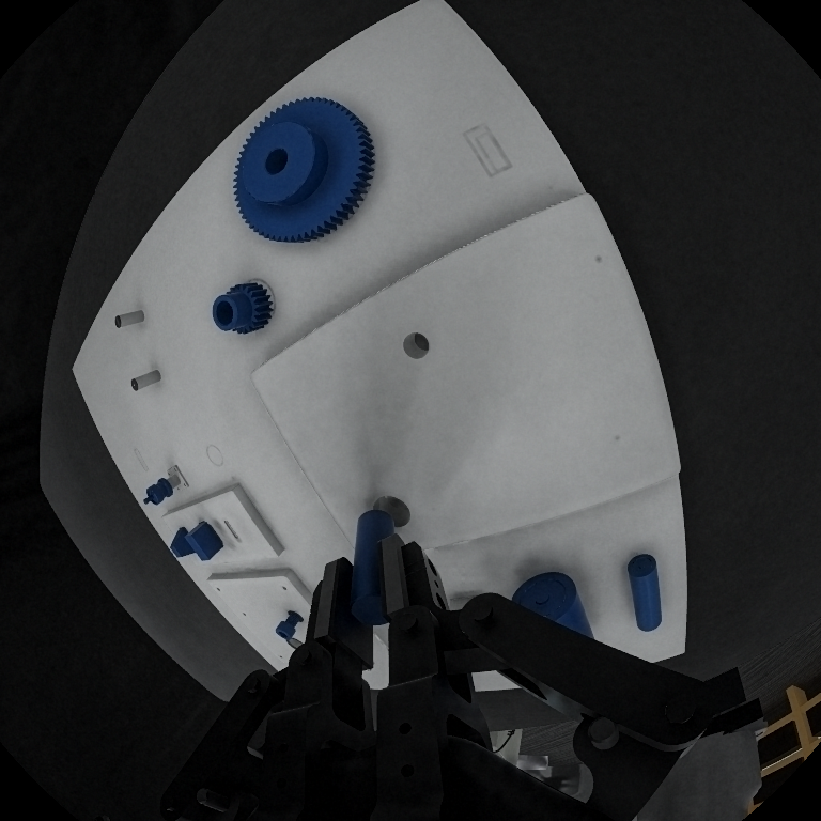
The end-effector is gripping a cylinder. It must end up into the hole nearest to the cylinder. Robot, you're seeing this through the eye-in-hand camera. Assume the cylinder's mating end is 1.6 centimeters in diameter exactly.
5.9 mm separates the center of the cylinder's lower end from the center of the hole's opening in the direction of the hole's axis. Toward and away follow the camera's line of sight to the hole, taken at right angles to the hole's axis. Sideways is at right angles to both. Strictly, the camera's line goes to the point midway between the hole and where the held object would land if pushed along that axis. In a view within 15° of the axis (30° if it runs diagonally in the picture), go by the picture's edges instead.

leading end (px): (375, 524)
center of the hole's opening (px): (391, 512)
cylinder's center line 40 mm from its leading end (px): (375, 590)
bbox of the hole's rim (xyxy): [373, 496, 410, 527]
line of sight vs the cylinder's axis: 35 degrees
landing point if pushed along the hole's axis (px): (380, 516)
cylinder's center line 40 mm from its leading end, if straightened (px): (335, 590)
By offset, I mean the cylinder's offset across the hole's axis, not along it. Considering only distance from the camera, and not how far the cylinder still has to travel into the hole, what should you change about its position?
Move it closer to the camera
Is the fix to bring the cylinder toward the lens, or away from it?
Toward the lens, 5.4 mm.
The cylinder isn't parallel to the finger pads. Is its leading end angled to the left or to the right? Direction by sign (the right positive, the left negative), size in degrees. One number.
1
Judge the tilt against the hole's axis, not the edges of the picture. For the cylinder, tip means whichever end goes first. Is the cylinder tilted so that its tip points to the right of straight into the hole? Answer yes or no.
no
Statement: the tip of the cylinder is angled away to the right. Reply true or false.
false
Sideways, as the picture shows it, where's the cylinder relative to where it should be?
Too far left
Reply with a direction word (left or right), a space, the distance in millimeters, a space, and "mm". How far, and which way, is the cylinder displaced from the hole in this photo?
left 3.3 mm
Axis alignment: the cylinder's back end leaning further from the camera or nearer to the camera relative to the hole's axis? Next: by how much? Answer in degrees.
nearer, 13 degrees
